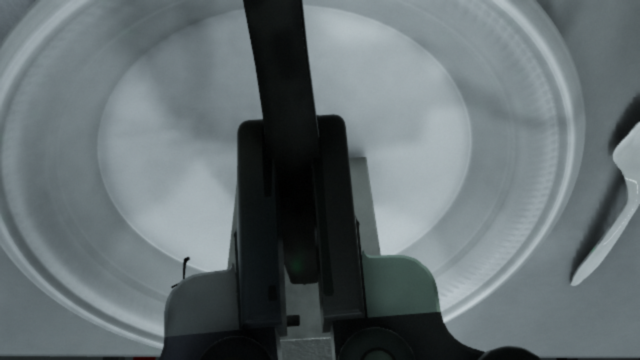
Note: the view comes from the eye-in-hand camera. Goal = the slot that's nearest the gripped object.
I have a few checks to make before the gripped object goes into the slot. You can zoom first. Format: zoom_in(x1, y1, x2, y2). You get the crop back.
zoom_in(220, 200, 380, 360)
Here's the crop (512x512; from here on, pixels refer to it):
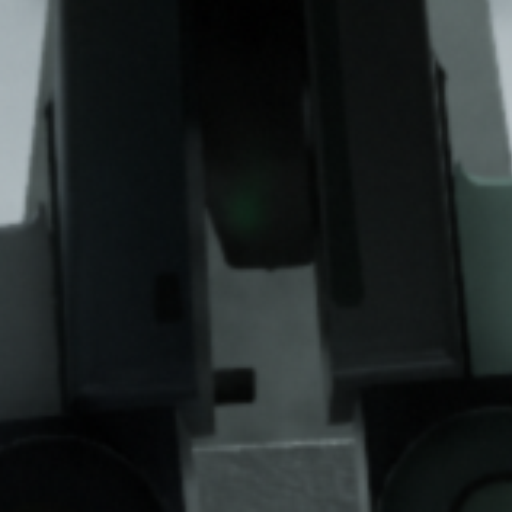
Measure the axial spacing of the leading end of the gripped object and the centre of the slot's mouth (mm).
19.6
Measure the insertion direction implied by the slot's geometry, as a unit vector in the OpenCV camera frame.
[0.05, 0.72, 0.70]
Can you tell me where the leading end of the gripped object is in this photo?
(270, 260)
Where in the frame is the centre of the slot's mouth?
(195, 388)
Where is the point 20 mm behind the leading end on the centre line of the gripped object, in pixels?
(259, 173)
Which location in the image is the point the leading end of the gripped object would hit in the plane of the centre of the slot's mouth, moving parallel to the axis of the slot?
(285, 377)
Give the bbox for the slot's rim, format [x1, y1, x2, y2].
[134, 367, 255, 410]
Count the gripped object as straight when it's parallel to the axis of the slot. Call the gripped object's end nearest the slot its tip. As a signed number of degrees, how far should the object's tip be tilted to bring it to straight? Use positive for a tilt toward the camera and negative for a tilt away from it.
+15°
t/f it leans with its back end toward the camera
true
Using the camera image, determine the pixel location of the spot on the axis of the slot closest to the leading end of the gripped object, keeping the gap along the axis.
(173, 272)
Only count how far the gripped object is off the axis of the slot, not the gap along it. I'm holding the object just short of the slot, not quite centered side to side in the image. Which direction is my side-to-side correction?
Leftward.
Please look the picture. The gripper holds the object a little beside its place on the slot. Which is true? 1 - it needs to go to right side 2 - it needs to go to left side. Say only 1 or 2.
2
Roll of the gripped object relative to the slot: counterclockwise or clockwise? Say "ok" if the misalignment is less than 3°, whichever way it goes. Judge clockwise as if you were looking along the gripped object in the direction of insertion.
ok
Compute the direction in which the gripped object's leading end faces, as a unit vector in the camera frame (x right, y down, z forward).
[0.02, 0.51, 0.86]
